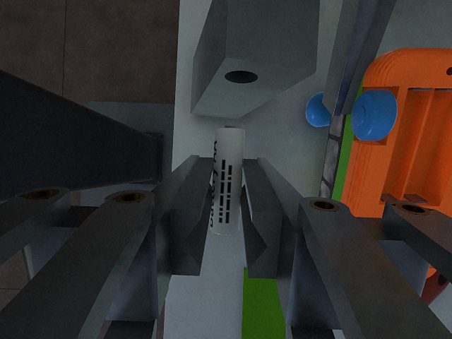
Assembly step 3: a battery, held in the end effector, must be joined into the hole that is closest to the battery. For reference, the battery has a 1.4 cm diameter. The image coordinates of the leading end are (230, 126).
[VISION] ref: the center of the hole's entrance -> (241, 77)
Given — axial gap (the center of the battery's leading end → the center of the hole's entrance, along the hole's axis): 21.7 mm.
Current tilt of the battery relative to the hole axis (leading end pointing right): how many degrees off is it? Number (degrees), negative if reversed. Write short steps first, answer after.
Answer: Leading end at (230, 126)
50 mm back along its center line: (224, 230)
If it were straight, that would be at (224, 233)
The difference has a component of 0.3 px left
At about 2.11 px/mm, that's 0.3 / 2.11 = 0.1 mm
Its back end leans asin(0.1 / 50) = 0° that way
=> 0
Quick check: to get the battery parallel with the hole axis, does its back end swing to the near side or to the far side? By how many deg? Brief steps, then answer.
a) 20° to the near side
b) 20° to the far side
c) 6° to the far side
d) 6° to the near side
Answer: If it were straight, the battery would be seen about 80° from end-on
It's seen about 86° from end-on
Its back end leans 86 - 80 = 6° to the far side, so its leading end points to the near side
=> d
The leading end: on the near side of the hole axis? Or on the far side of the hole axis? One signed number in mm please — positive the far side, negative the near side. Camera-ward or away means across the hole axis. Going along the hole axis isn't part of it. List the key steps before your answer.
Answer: Leading end at (230, 126), hole at (241, 77)
Gap along the axis ≈ 21.7 mm
Pushed straight in, it lands at (232, 79)
Its miss has a component of 2.4 px to the far side
Scale that way ≈ 0.82 px/mm
Offset = 2.4 / 0.82 = 2.9 mm
=> 2.9
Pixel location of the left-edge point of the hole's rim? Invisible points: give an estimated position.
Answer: (224, 76)
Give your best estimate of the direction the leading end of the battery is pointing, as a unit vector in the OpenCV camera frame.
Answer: [0.05, -0.99, -0.10]
